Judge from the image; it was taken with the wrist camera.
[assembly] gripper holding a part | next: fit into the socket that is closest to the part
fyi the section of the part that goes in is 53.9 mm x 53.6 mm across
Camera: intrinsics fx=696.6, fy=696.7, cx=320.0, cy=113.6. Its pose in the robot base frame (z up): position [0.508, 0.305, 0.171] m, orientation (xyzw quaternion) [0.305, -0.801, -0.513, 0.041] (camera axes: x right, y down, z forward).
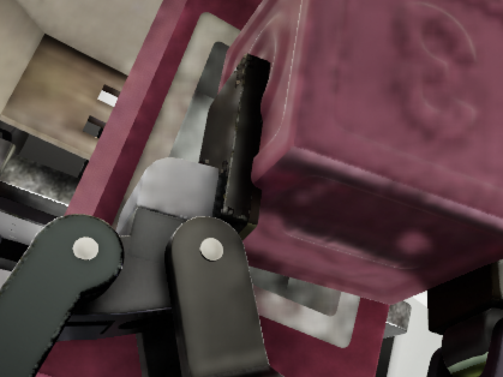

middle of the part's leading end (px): (305, 175)
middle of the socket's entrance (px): (274, 176)
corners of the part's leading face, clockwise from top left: (224, 51), (400, 119), (390, 307), (180, 249)
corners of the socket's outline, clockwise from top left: (215, 38), (380, 131), (334, 318), (136, 236)
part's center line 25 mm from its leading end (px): (356, 133)
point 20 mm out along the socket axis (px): (314, 158)
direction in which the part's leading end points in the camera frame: [-0.47, 0.43, 0.77]
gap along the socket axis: 12.8 mm
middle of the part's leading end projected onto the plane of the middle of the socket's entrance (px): (280, 186)
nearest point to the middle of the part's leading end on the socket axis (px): (299, 165)
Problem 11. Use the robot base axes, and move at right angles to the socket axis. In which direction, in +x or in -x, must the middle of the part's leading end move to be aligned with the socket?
+x
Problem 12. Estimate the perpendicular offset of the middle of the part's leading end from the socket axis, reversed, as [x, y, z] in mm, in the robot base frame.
[2.4, 0.0, -1.7]
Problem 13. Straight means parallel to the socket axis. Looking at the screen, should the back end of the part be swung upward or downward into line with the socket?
downward
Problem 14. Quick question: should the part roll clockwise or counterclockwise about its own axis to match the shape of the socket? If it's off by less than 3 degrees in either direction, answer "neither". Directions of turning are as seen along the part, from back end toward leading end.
clockwise
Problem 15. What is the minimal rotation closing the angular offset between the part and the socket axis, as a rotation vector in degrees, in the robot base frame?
[-7, 0, -6]
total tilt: 9 degrees
